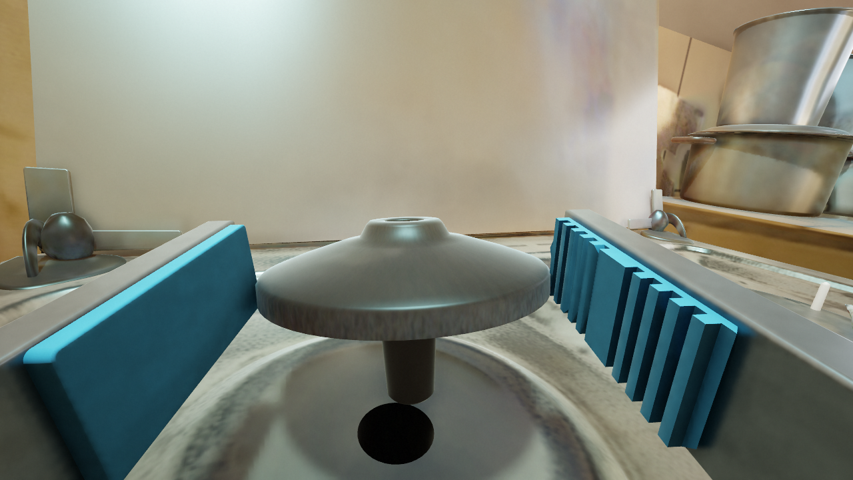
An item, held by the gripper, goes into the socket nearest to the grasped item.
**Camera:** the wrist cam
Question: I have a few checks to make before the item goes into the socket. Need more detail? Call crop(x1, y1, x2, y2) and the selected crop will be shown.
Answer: crop(230, 100, 610, 480)
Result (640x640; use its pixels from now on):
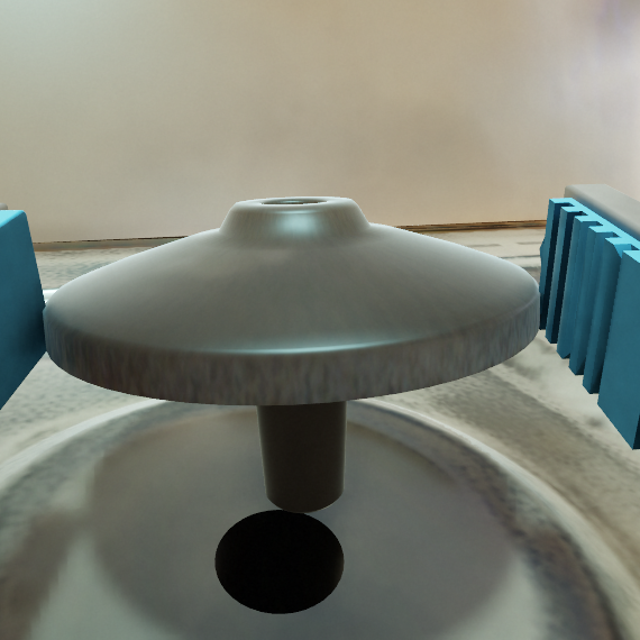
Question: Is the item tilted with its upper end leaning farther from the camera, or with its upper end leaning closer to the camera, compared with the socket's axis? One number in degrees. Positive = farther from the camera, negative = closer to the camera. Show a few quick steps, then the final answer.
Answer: If it were straight, the item would be seen about 51° from end-on
It's seen about 58° from end-on
Its upper end leans 58 - 51 = 7° farther from the camera, so its lower end points closer to the camera
Final answer: +7
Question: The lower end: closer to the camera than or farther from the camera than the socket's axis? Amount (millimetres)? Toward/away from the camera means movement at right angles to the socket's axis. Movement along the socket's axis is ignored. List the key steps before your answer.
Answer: Lower end at (305, 491), socket at (280, 556)
Gap along the axis ≈ 3.1 mm
Pushed straight in, it lands at (303, 505)
Its miss has a component of 52.7 px farther from the camera
Scale that way ≈ 4.32 px/mm
Offset = 52.7 / 4.32 = 12.2 mm
Final answer: 12.2 mm farther
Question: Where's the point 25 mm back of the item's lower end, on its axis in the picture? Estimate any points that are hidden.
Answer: (300, 362)
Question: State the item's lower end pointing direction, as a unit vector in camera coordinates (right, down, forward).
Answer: [0.03, 0.99, 0.15]
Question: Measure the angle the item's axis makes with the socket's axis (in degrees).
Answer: 10
